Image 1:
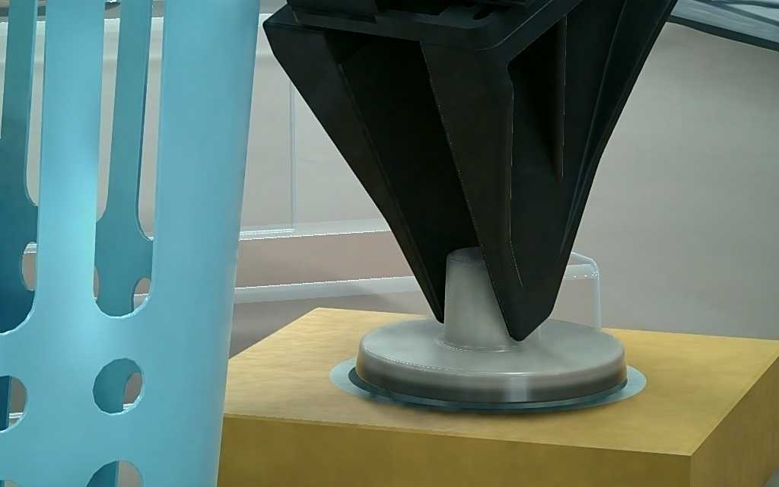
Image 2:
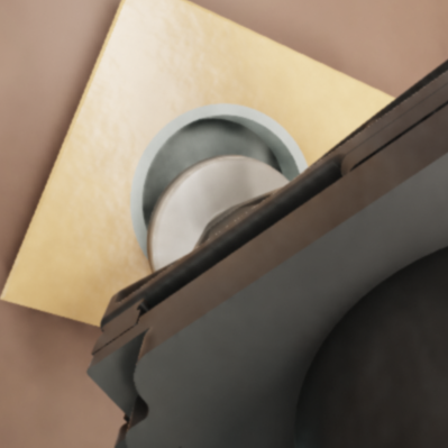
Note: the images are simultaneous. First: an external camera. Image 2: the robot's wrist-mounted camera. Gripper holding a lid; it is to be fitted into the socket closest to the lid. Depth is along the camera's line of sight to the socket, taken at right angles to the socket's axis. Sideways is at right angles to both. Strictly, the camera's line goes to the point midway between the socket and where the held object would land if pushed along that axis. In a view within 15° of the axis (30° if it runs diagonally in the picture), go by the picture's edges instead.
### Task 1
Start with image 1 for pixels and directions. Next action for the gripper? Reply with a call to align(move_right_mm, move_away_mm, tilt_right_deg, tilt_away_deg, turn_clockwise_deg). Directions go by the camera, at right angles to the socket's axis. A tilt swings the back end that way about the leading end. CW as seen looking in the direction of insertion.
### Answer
align(-0.8, 13.8, 0, 1, 0)

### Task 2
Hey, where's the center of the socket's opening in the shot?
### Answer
x=487, y=377

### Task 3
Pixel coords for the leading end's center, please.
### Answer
x=491, y=371

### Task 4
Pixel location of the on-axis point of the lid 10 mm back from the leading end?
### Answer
x=491, y=328

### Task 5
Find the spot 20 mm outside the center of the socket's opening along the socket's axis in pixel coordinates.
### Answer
x=489, y=292

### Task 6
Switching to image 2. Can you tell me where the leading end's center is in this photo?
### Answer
x=229, y=238

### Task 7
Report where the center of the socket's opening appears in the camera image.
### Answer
x=226, y=199

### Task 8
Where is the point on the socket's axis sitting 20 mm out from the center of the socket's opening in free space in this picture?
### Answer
x=245, y=204

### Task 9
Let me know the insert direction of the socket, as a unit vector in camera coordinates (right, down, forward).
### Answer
[-0.28, 0.07, 0.96]

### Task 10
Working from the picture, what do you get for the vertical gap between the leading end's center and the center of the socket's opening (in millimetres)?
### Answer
4.4

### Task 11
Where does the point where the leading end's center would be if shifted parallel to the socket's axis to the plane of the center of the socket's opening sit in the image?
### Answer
x=225, y=236

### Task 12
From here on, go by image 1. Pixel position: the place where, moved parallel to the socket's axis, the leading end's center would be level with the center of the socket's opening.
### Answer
x=490, y=390

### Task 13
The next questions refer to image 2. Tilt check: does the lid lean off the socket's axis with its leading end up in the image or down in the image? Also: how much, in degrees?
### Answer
1° up
